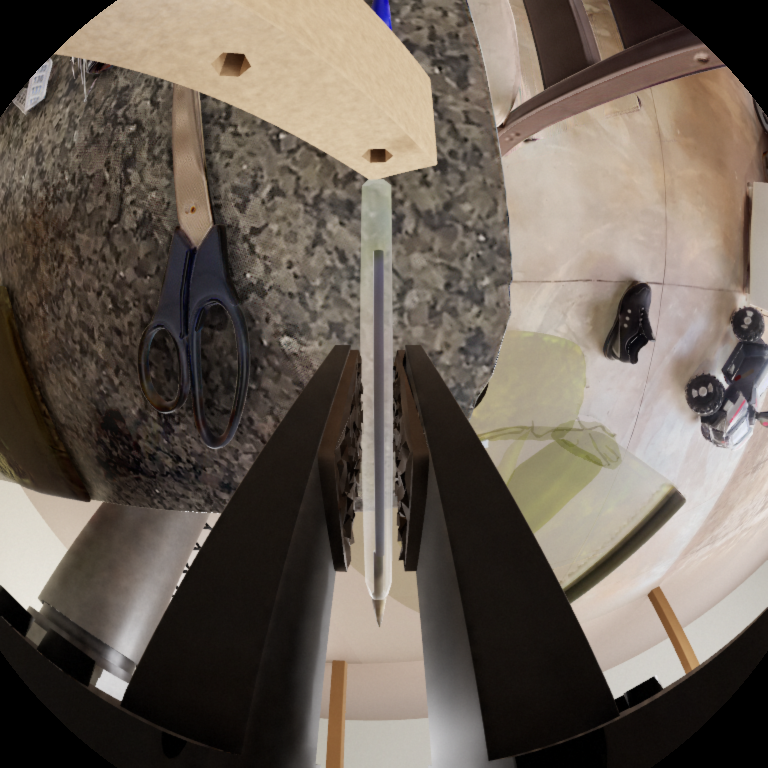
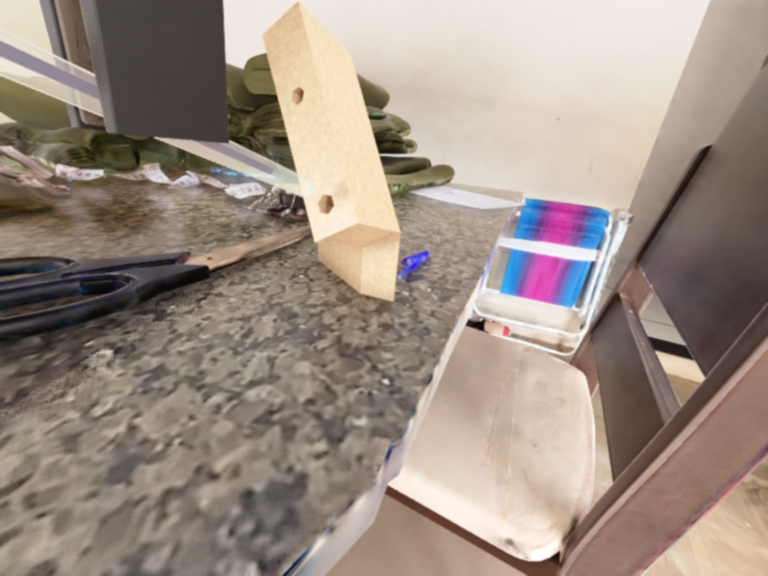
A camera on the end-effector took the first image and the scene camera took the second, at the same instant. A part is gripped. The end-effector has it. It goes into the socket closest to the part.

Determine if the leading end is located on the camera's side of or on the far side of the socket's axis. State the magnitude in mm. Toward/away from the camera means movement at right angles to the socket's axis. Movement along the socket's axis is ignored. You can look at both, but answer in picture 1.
3.8 mm to the camera's side
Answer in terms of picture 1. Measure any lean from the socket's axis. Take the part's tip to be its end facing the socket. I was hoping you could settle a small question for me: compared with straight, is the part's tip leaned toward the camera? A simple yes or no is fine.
No
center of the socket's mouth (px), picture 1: [377, 155]
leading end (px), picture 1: [376, 184]
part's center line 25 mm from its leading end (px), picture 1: [376, 267]
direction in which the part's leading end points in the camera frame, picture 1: [0.00, -1.00, -0.07]
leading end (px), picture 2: [308, 189]
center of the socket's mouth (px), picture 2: [325, 204]
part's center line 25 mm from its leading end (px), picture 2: [259, 168]
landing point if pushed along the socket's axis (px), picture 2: [327, 195]
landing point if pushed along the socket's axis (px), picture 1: [376, 149]
